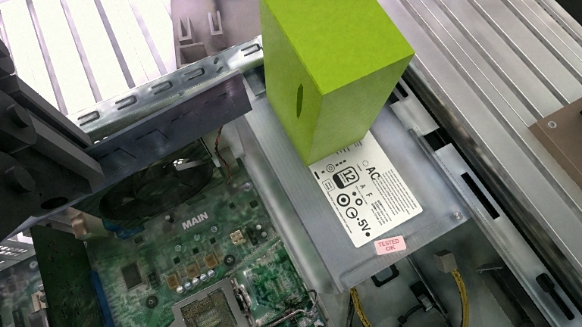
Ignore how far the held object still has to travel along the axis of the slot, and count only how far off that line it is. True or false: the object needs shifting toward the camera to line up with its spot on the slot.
False

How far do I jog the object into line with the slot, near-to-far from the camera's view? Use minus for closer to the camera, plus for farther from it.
+13.0 mm

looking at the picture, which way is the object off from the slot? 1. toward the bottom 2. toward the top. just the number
2

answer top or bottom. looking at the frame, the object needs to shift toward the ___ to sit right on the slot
bottom

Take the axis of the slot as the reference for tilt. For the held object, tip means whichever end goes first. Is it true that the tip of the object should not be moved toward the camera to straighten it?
Yes

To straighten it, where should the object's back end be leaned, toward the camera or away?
It should be leaned toward the camera.

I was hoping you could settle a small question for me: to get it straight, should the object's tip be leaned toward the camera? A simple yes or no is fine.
No

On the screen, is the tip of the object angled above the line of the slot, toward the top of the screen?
Yes

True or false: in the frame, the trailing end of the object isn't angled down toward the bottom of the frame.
False

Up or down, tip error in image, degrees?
Up 3°
